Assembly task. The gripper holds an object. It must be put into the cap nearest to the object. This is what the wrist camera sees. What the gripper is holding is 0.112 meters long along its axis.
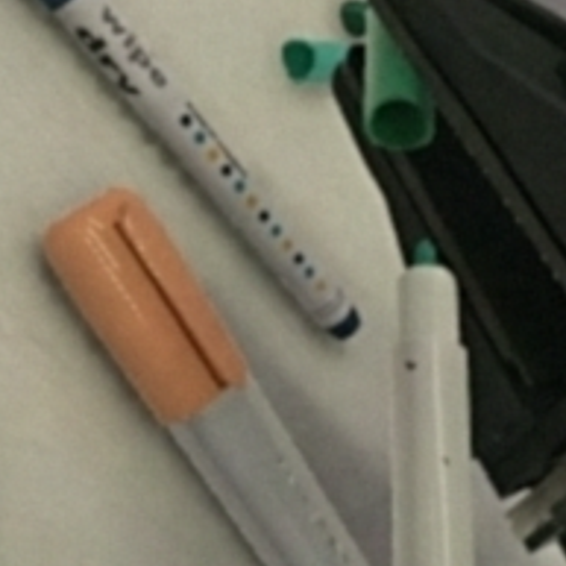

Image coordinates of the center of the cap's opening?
(399, 124)
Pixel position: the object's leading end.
(424, 241)
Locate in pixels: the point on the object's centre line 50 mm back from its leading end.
(433, 551)
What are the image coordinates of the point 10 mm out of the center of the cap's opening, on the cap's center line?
(399, 166)
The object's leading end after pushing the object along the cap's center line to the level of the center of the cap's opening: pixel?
(422, 115)
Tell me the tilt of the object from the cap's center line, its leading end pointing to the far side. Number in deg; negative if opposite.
-16
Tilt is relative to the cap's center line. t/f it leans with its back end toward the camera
false
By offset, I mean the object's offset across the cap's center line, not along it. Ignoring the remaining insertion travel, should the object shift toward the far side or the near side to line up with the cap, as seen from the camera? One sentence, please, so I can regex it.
It should shift toward the far side.
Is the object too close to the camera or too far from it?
Too close
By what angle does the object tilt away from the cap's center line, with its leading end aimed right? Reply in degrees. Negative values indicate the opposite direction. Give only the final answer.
-1
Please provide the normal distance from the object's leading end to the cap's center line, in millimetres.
5 mm
